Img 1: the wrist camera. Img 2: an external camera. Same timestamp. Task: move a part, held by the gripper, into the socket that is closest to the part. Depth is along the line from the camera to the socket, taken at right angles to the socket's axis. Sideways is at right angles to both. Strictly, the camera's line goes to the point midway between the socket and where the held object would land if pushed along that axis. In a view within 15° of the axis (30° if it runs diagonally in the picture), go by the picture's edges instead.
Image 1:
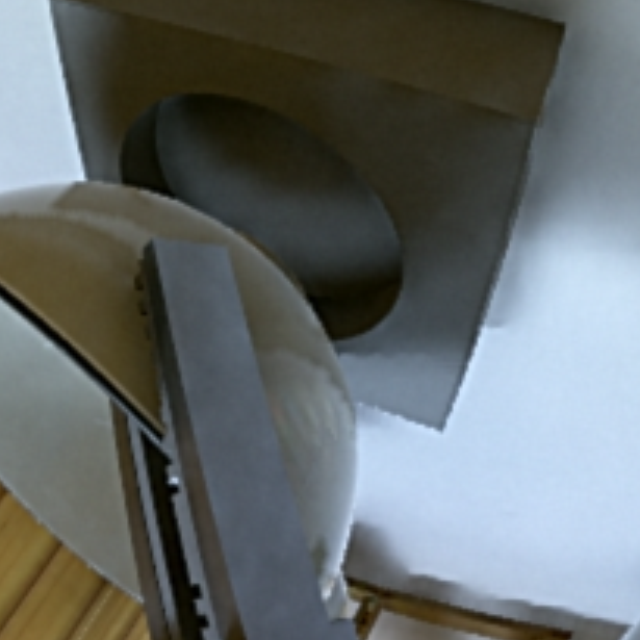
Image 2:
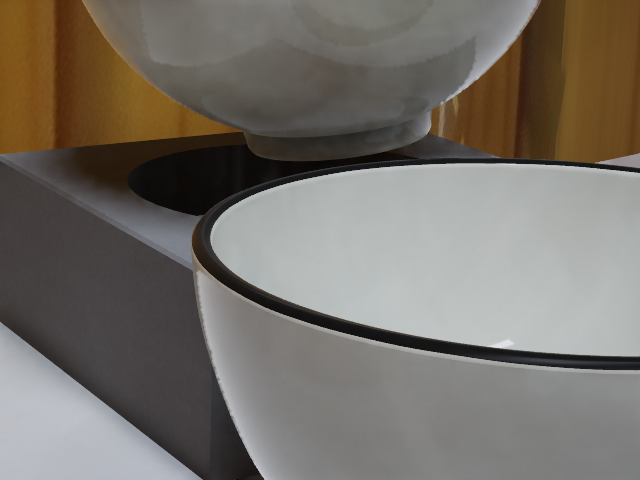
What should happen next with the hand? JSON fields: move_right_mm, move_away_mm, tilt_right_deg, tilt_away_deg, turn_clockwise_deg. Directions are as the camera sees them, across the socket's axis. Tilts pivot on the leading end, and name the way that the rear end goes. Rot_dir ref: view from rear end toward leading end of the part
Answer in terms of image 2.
{"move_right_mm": -8.3, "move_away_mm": 5.9, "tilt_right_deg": 8, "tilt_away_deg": 0, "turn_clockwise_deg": 0}
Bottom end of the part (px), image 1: (244,293)
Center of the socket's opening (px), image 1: (250,231)
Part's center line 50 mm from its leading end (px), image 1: (104,432)
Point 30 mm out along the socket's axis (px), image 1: (186,317)
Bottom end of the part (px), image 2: (339,139)
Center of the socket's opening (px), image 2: (301,181)
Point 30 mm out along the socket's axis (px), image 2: (305,51)
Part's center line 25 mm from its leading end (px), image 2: (327,28)
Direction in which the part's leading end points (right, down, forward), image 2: [0.11, 0.96, 0.27]
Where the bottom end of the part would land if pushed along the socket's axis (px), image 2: (337,189)
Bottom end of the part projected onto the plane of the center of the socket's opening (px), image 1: (265,262)
